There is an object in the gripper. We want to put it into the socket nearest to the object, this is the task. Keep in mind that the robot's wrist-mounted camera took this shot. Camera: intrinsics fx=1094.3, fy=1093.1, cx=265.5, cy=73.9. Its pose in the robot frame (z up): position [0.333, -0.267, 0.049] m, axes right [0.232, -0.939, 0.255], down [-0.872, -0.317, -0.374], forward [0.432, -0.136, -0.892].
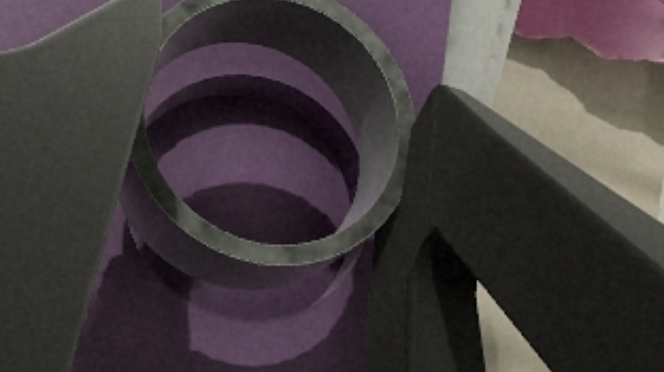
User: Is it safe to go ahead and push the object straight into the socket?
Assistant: Not yet. Shift the object 3.5 mm to the right. Then push it straight in.
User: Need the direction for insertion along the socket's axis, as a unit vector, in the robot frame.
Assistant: [0.00, 0.00, -1.00]
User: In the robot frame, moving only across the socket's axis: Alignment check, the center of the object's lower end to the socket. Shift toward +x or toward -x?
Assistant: +x
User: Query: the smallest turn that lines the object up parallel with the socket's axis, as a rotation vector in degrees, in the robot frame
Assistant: [0, 0, 0]
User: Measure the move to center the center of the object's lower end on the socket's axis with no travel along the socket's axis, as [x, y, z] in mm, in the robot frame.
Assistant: [0.6, -3.5, 0.0]
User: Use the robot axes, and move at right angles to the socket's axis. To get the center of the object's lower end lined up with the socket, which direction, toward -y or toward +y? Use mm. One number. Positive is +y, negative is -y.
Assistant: -3.5
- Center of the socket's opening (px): (249, 192)
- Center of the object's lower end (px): (245, 152)
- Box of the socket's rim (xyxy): [123, 74, 370, 319]
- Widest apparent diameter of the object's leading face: 275 px
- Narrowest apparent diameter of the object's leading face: 254 px
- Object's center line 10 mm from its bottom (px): (271, 119)
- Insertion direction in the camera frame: [-0.26, 0.37, 0.89]
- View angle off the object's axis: 23°
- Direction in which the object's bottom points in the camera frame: [-0.25, 0.37, 0.89]
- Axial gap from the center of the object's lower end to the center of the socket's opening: 12.5 mm
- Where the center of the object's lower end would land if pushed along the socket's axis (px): (218, 187)
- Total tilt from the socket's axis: 0°
